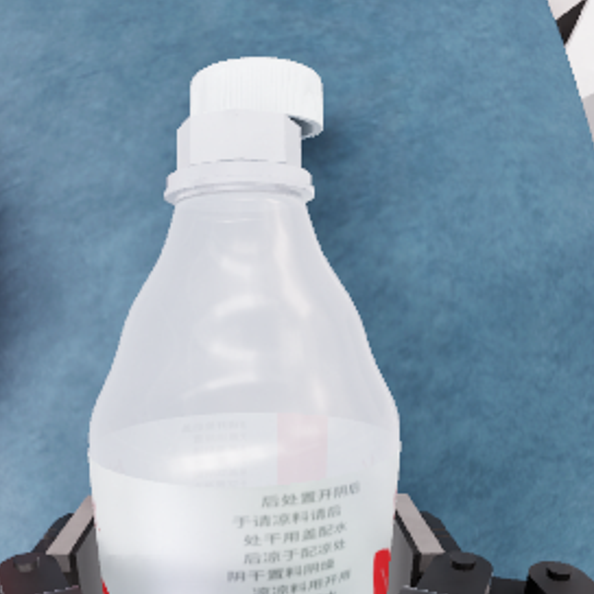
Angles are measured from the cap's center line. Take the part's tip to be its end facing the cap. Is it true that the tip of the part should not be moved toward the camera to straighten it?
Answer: No

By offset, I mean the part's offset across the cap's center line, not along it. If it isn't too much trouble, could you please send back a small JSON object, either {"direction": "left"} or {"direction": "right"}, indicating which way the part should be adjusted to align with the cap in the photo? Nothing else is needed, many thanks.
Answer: {"direction": "right"}

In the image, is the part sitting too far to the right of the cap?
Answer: No

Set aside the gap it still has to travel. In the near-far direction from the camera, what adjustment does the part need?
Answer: Move it farther from the camera.

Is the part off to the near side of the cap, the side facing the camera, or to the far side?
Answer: near

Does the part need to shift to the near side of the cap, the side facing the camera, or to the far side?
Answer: far
